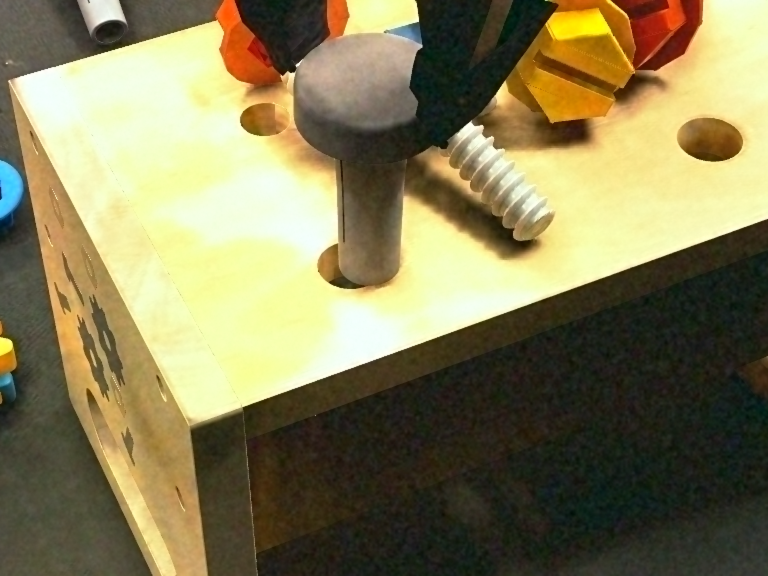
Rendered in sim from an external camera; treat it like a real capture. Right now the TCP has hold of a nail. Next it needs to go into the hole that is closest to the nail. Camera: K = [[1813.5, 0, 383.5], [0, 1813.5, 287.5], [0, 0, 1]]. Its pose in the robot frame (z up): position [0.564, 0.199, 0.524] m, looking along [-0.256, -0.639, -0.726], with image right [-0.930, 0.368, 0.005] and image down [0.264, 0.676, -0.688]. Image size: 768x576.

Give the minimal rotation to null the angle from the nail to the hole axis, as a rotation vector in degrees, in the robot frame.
[-1, 1, 0]

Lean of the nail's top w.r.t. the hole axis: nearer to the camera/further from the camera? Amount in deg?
further, 1°

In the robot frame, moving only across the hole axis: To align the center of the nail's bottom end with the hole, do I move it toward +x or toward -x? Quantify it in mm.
+x, 3.6 mm

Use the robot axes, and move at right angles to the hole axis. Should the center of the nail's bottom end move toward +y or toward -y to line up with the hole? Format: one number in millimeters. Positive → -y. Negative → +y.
+2.2

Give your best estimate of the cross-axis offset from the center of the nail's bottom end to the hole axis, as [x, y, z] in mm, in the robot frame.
[3.6, -2.2, 0.0]

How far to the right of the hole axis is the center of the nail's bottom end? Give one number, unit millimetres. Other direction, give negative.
+4.2

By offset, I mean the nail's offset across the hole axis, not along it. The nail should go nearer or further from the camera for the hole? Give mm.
Further, 0.8 mm.
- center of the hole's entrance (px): [351, 264]
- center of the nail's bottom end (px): [369, 264]
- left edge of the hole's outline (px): [317, 264]
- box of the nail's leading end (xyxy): [338, 243, 399, 286]
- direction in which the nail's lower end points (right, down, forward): [-0.01, 0.70, 0.72]

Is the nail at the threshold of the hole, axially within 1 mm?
yes
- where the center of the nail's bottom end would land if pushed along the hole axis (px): [369, 266]
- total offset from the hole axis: 4.3 mm
